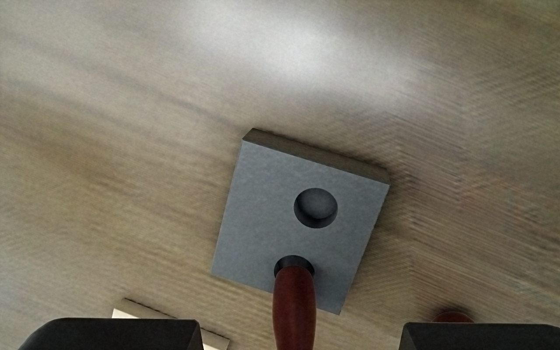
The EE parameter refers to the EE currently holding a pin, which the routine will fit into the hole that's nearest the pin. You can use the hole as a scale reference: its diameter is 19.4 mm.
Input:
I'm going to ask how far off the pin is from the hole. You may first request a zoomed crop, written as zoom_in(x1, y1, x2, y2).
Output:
zoom_in(200, 190, 360, 350)
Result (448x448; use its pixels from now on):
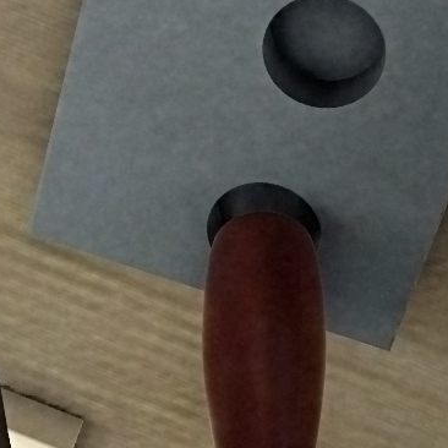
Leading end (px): (262, 244)
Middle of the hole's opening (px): (263, 233)
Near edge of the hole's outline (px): (275, 184)
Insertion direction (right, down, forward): [0.16, -0.32, 0.93]
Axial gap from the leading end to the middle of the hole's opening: 4 mm
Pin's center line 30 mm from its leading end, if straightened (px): (236, 362)
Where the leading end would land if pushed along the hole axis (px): (266, 231)
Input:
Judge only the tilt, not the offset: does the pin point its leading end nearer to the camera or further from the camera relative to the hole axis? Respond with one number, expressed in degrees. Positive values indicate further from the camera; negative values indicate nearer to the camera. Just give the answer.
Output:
-13
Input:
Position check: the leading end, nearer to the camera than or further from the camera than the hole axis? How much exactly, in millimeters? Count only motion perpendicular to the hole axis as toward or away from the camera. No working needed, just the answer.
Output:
Nearer, 1 mm
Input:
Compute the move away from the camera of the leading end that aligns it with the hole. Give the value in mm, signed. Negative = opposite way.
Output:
1
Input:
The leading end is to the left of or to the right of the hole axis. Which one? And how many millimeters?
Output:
0 mm
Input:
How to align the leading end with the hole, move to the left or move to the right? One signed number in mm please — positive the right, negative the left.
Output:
0
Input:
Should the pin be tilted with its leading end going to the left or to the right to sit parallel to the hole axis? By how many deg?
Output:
Right, 10°
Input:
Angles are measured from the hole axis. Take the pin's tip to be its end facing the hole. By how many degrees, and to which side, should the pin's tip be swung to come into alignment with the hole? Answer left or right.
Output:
10 degrees, right
